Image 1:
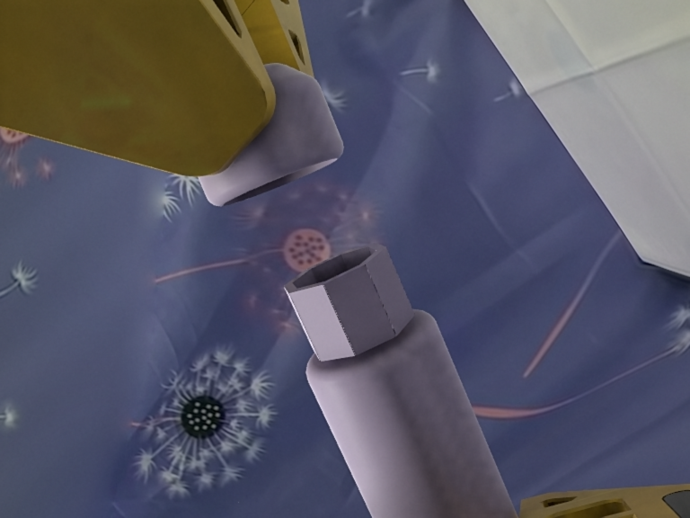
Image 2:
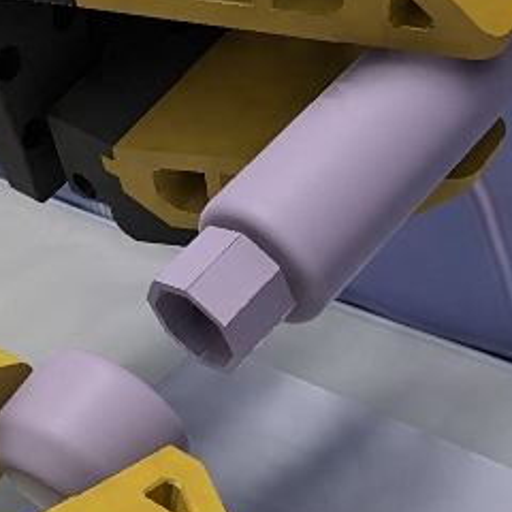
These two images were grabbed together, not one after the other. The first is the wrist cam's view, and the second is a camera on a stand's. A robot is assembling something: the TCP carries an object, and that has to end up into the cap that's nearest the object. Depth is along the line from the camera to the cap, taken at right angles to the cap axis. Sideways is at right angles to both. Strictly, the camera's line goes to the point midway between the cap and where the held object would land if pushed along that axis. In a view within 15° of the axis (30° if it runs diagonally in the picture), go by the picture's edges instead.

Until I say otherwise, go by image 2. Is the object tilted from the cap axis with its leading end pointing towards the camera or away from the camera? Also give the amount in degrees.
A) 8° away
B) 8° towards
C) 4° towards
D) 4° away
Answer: D
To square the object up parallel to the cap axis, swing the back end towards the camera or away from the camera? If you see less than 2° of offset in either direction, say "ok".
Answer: away
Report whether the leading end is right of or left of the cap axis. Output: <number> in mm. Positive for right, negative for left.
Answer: +1.4
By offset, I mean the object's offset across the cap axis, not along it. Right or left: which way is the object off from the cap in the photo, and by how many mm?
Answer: Right, 1.4 mm
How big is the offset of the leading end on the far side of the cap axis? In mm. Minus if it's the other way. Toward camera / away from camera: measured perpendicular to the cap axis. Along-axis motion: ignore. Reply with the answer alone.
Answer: +2.1
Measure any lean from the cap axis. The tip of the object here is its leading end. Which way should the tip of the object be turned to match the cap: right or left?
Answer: Right
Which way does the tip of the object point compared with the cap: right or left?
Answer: Left
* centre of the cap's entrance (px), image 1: [280, 181]
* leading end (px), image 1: [333, 266]
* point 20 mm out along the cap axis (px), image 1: [331, 305]
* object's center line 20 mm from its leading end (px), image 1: [385, 382]
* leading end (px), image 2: [192, 329]
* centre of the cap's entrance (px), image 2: [123, 401]
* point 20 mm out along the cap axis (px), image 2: [211, 288]
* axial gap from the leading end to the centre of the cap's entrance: 14.7 mm
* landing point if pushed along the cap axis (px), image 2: [129, 412]
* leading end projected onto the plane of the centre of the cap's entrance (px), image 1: [295, 175]
